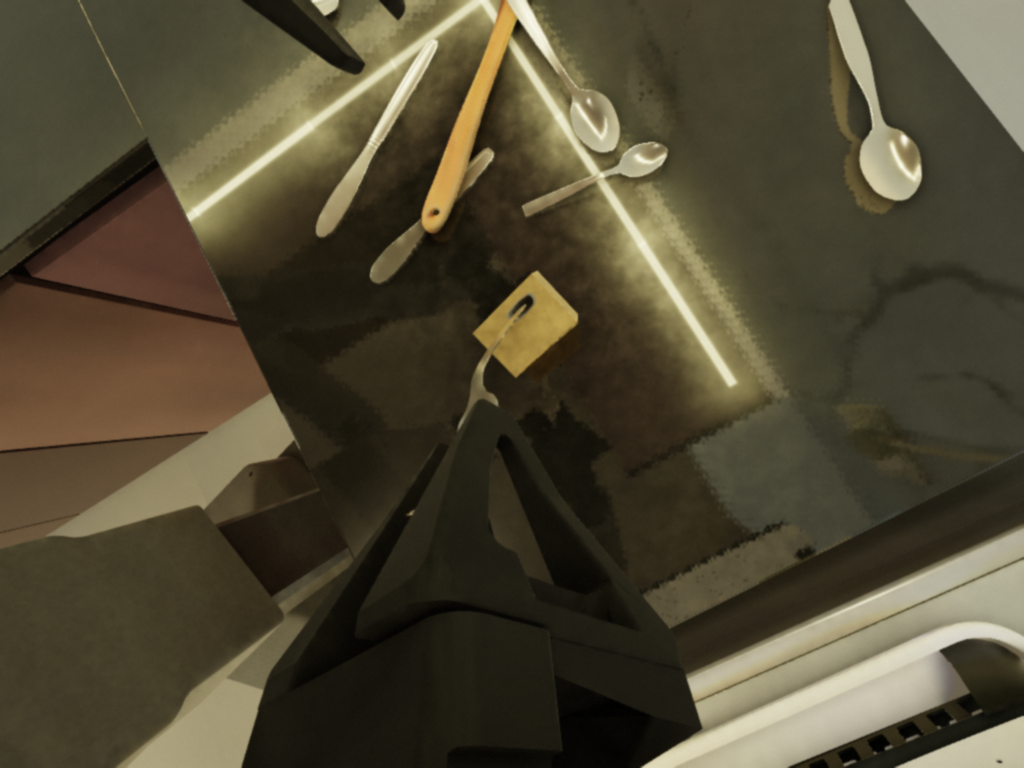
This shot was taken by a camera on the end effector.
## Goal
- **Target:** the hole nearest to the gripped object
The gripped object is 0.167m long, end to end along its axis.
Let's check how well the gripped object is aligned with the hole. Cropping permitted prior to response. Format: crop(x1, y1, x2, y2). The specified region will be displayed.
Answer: crop(480, 260, 580, 360)
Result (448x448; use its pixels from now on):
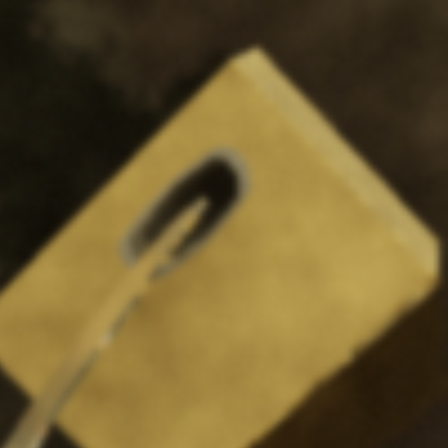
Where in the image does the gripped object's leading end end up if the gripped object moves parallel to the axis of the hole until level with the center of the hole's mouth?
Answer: [184, 216]
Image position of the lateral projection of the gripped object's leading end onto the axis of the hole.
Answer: [184, 215]
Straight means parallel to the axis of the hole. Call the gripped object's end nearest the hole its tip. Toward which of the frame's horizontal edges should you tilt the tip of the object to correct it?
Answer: Toward the bottom edge
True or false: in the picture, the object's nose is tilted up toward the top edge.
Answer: True
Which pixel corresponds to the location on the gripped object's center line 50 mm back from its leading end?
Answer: [110, 345]
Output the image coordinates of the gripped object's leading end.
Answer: [183, 218]
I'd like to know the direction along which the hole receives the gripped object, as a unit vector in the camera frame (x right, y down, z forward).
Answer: [0.16, -0.30, 0.94]
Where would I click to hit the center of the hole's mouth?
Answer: [185, 214]
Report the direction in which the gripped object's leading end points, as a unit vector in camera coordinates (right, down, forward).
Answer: [0.18, -0.45, 0.87]
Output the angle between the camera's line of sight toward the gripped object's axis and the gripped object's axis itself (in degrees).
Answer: 19°
